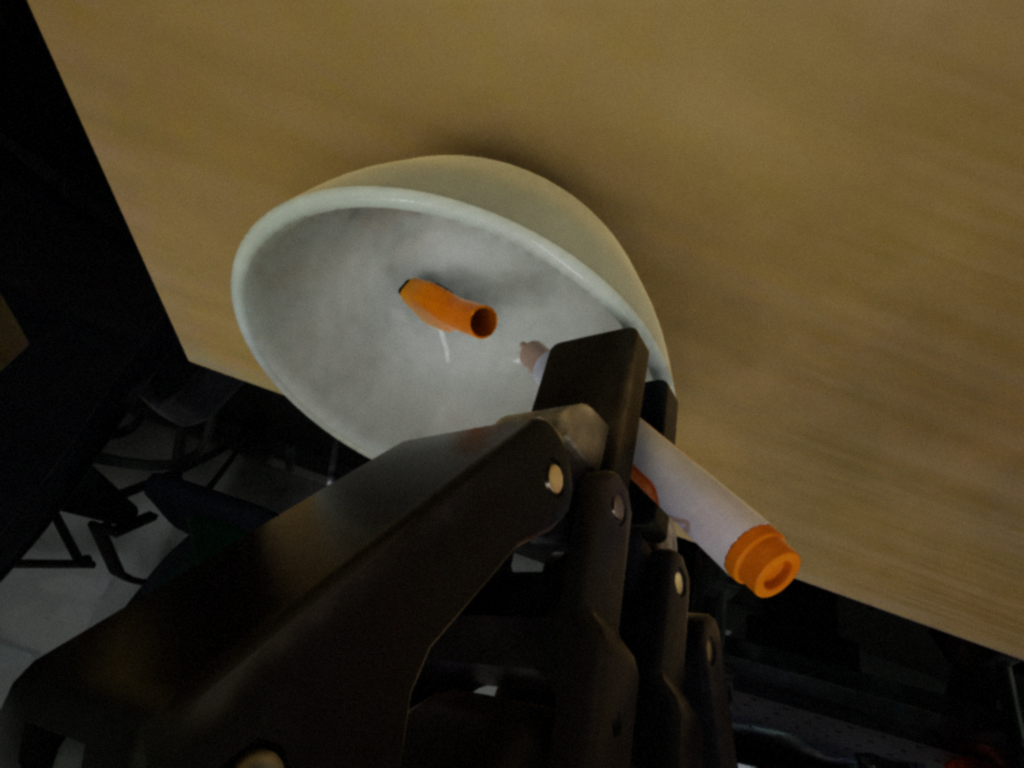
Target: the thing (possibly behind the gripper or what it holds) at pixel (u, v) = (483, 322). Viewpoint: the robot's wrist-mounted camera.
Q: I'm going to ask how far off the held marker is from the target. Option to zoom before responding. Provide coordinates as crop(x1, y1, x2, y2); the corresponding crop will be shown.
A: crop(450, 280, 570, 400)
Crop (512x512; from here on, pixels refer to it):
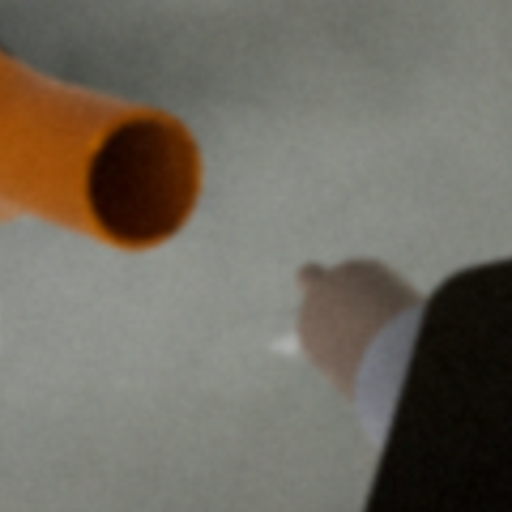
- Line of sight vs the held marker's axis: 33°
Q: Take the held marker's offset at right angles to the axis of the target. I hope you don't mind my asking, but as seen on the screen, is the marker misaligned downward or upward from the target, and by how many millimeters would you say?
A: Downward, 2 mm
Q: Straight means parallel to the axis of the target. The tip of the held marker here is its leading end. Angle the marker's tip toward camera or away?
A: toward
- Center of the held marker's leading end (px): [306, 273]
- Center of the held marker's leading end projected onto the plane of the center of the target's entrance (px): [150, 218]
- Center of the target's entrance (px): [142, 180]
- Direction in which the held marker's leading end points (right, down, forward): [-0.39, -0.43, 0.81]
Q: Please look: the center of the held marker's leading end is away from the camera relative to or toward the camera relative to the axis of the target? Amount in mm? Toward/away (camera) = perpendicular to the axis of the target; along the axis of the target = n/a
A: Away, 2 mm
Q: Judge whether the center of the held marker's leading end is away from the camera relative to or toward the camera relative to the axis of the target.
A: Away
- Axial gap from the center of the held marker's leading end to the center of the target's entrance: 20 mm
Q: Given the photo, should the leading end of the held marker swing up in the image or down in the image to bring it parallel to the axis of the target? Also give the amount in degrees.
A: Down, 13°
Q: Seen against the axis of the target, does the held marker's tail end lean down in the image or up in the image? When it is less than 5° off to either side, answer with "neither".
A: Down
